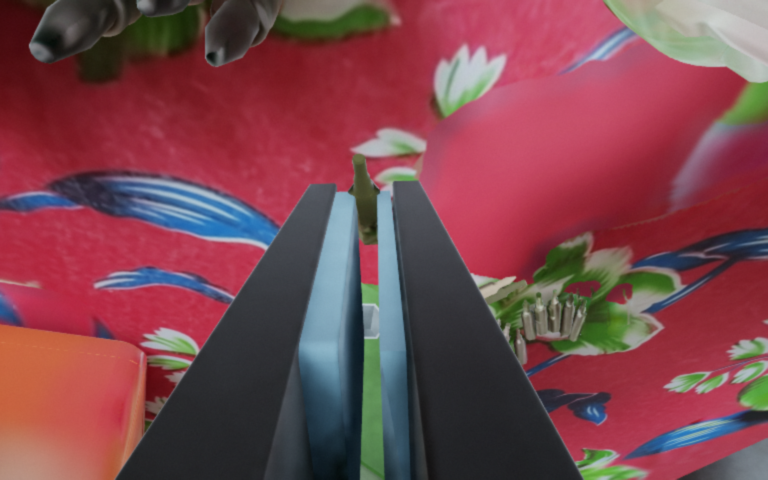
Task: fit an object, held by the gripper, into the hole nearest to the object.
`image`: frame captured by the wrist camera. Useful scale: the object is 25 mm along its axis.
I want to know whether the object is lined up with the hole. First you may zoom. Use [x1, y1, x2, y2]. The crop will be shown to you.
[240, 110, 540, 410]
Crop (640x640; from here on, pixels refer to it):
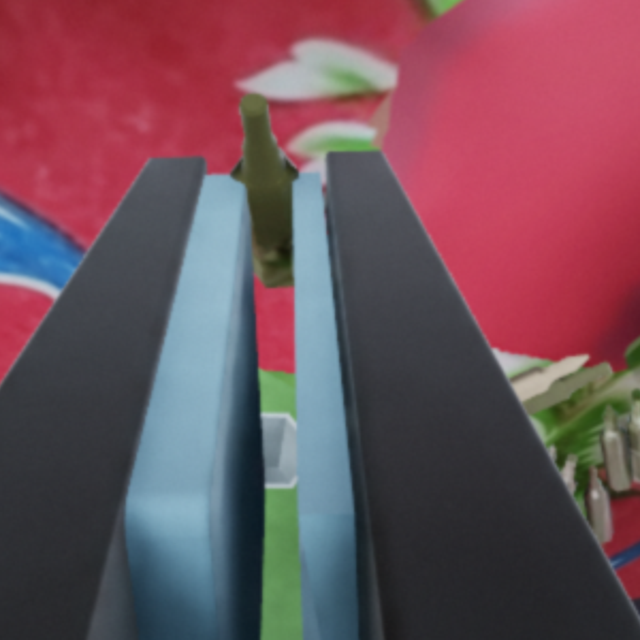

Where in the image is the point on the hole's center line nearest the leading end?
(281, 299)

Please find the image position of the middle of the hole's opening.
(264, 449)

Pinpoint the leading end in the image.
(279, 269)

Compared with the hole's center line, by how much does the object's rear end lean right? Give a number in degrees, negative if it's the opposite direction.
-6

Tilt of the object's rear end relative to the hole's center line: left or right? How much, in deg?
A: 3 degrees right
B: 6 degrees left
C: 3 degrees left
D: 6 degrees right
B

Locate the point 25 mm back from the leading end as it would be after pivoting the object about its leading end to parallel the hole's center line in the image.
(303, 51)

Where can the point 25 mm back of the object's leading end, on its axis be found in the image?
(252, 101)

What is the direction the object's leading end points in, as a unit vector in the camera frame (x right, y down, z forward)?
[0.04, 0.40, 0.91]

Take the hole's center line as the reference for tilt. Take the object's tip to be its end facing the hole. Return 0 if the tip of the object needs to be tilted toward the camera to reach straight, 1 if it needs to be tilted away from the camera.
0

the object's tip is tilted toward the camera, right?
no

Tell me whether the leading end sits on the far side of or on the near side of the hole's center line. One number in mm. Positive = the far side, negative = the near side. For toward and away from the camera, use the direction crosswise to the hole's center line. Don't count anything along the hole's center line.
2.9

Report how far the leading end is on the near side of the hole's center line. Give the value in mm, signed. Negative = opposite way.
-2.9

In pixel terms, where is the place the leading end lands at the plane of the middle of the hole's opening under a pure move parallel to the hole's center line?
(263, 425)

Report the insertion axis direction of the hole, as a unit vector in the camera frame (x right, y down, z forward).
[-0.08, 0.55, 0.83]
